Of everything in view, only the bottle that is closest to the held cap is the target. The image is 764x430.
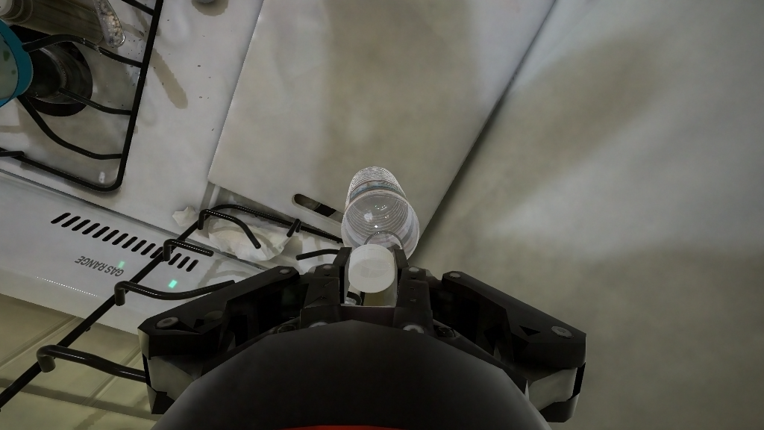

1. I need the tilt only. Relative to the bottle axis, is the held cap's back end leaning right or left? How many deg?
3 degrees left

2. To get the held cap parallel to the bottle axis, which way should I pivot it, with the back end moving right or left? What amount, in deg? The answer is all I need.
3 degrees right

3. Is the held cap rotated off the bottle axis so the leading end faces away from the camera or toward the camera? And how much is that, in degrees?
11 degrees toward

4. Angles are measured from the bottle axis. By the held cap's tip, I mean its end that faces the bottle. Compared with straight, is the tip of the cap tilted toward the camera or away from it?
The tip is tilted 11° toward the camera.

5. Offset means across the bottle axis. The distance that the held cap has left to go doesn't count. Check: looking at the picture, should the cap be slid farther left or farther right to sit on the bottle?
Farther right

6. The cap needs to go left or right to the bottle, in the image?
Right
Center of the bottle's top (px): (383, 250)
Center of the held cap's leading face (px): (371, 262)
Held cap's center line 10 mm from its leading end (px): (371, 273)
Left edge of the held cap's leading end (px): (348, 264)
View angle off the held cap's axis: 39 degrees
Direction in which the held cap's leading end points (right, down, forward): [-0.04, -0.49, 0.87]
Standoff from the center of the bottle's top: 16.7 mm
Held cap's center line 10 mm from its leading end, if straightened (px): (371, 270)
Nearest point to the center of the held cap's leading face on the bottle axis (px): (385, 262)
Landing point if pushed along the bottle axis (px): (370, 251)
